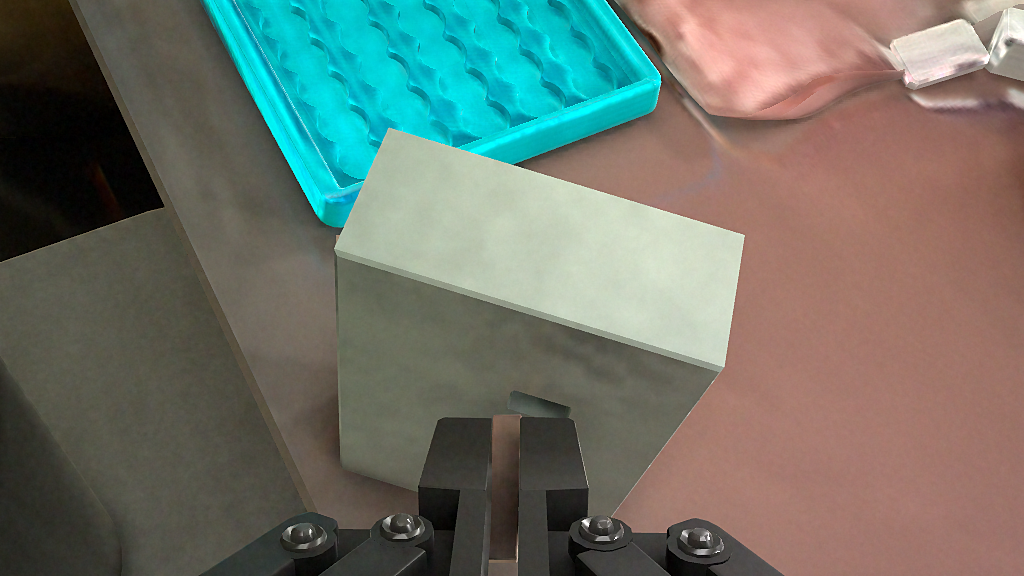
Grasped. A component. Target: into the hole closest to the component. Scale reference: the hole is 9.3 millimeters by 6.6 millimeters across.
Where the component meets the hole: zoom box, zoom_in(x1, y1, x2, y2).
zoom_in(380, 270, 670, 560)
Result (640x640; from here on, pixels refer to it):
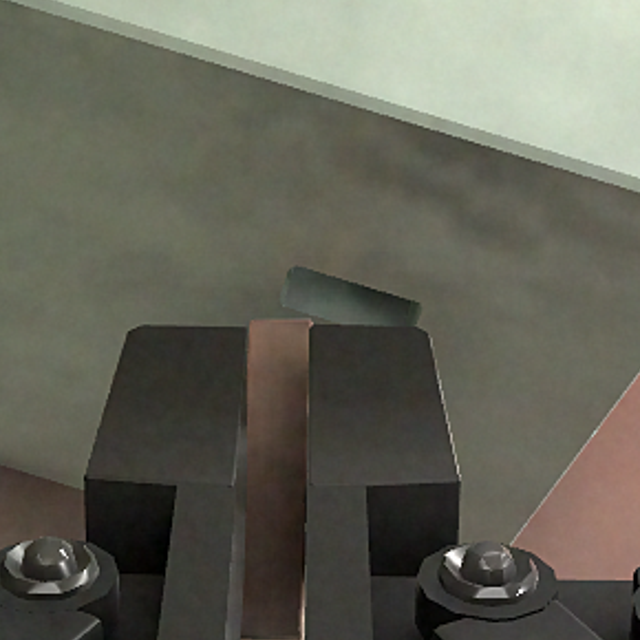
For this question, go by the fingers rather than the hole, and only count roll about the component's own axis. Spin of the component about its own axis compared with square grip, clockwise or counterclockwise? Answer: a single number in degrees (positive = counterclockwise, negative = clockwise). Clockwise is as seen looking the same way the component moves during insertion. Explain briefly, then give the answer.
Across its leading end, its midline runs from (250, 323) to (313, 323)
Square in the fingers, that would run from (250, 322) to (313, 325)
So it's rolled about 5° counterclockwise
So: 5
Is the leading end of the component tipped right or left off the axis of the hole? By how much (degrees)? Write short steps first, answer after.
Leading end at (282, 323)
20 mm back along its center line: (269, 617)
If it were straight, that would be at (198, 611)
The difference has a component of 69.8 px right
At about 16.43 px/mm, that's 69.8 / 16.43 = 4.2 mm
Its rear end leans asin(4.2 / 20) = 12° that way, so its leading end points left
So: 12° left
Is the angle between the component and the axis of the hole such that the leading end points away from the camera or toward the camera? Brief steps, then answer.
If it were straight, the component would be seen about 65° from end-on
It's seen about 62° from end-on
Its rear end leans 65 - 62 = 3° toward the camera, so its leading end points away from the camera
So: Away
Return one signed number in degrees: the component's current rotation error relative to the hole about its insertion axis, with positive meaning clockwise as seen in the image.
-13
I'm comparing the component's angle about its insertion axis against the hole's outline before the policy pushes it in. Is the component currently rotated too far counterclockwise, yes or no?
Yes.
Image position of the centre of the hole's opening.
(349, 304)
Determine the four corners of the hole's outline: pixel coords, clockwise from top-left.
(290, 263), (425, 304), (406, 344), (276, 304)
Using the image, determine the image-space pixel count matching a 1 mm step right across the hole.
15.0
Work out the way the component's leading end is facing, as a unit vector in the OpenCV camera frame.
[0.04, -0.81, 0.58]
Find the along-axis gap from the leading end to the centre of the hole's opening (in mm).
2.5
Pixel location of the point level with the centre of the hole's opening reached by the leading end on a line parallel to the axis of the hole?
(291, 290)
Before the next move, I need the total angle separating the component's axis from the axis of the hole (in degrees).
13
